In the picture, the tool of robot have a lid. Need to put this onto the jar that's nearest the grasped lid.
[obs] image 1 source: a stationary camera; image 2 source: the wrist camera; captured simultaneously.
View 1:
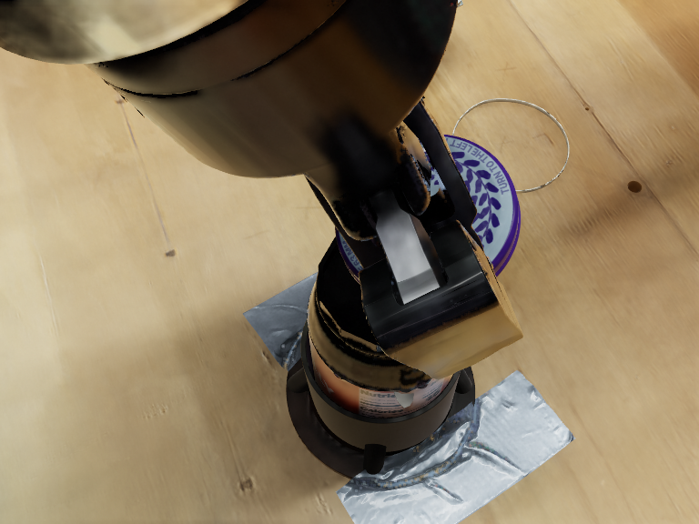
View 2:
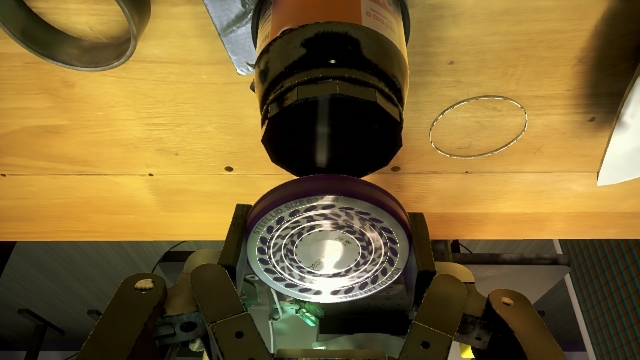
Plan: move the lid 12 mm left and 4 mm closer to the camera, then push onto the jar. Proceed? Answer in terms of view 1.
Not yet. Swing the lid's rear end 13° right and 8° farther from the camera, pivoting on its leading end. Then make that move, and push it straight on.
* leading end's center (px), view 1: (427, 223)
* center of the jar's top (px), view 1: (389, 277)
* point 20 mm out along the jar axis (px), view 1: (391, 253)
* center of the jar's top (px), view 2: (332, 143)
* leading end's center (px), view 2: (327, 236)
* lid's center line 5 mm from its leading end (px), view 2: (327, 246)
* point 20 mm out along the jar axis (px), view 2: (333, 182)
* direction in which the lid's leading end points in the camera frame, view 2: [0.01, -0.65, 0.76]
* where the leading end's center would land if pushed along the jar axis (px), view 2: (327, 160)
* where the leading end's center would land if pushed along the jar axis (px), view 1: (419, 272)

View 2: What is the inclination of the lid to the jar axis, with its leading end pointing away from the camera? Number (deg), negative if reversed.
15
